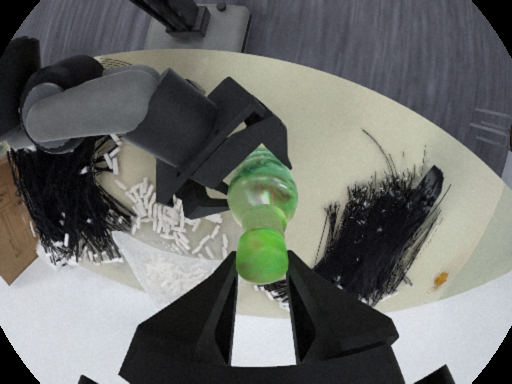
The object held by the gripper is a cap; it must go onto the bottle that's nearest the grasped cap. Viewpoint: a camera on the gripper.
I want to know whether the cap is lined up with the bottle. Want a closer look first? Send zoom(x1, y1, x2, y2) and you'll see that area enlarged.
zoom(220, 200, 320, 300)
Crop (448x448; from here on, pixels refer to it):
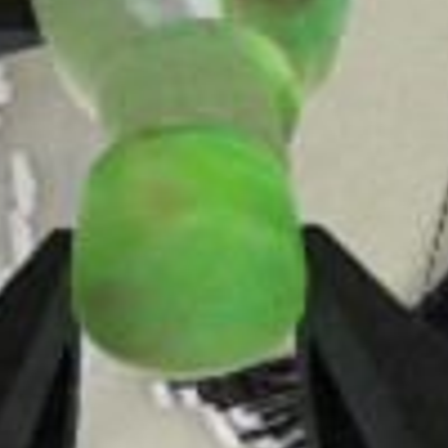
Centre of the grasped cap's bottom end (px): (185, 208)
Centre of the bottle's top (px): (203, 178)
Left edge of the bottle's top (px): (114, 180)
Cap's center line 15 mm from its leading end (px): (188, 283)
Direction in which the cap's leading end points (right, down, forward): [0.00, -0.40, 0.92]
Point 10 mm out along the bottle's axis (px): (204, 225)
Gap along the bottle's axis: 1.9 mm
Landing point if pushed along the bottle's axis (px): (185, 199)
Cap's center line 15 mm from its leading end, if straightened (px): (186, 283)

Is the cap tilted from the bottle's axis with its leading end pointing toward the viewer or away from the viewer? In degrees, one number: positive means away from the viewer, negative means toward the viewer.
-0.2

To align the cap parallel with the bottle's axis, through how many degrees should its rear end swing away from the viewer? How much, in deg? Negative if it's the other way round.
-0.2

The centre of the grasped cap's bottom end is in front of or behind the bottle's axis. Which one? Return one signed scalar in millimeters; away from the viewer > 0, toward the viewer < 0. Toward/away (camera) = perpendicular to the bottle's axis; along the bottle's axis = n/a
3.7

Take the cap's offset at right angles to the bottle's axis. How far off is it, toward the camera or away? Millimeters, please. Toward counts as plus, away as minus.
-3.7 mm
